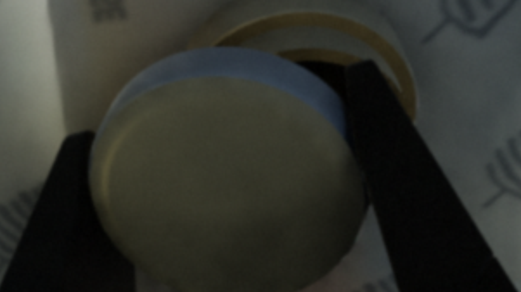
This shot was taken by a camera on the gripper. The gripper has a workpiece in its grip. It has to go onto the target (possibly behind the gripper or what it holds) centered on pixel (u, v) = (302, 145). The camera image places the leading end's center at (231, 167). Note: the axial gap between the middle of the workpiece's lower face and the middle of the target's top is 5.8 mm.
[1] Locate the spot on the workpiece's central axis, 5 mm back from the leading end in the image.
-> (227, 186)
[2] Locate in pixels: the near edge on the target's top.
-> (291, 48)
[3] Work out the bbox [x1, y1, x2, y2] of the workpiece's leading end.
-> [101, 44, 368, 270]
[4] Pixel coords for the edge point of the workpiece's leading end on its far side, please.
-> (248, 270)
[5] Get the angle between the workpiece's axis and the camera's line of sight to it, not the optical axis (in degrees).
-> 34 degrees
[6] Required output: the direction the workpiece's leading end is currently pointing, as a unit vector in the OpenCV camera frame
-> [0.14, -0.53, 0.84]
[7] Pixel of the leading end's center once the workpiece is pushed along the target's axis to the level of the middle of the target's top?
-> (230, 144)
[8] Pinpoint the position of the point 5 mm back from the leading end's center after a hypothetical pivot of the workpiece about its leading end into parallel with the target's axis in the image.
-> (233, 188)
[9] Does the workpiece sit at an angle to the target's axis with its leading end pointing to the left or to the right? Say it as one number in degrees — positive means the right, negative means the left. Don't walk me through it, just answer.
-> 9
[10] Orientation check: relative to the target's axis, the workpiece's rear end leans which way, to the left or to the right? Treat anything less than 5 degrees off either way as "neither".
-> Left
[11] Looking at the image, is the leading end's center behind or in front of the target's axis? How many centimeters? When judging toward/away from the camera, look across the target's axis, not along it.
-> In front, 0.2 cm
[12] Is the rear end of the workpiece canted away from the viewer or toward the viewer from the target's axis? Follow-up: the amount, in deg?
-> Toward, 4 degrees
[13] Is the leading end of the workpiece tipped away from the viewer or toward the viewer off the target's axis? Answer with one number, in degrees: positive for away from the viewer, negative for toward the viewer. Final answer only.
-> 4
